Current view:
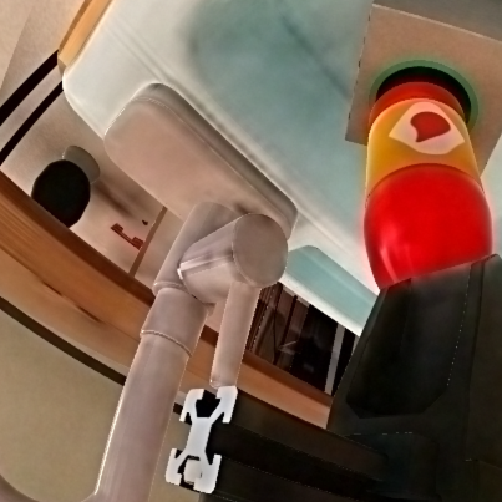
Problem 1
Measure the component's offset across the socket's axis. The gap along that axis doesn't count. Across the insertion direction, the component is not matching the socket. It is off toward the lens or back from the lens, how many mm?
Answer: Back from the lens, 3.5 mm.
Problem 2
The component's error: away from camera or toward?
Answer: Away from the camera.
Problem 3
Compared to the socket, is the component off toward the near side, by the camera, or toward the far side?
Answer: Toward the far side, 3.5 mm.
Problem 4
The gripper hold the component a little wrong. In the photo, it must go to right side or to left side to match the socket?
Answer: Right side
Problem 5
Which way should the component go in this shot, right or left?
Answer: It should go right.
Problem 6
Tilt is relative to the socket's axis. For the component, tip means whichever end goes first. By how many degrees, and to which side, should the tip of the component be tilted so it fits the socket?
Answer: 9.8° to the right
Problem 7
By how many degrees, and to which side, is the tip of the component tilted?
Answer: 9.8° to the left
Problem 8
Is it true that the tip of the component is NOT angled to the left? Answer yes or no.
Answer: no
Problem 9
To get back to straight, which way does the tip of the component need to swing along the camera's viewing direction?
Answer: Toward the camera
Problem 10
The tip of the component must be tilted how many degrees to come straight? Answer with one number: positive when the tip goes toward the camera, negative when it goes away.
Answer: +10.4°
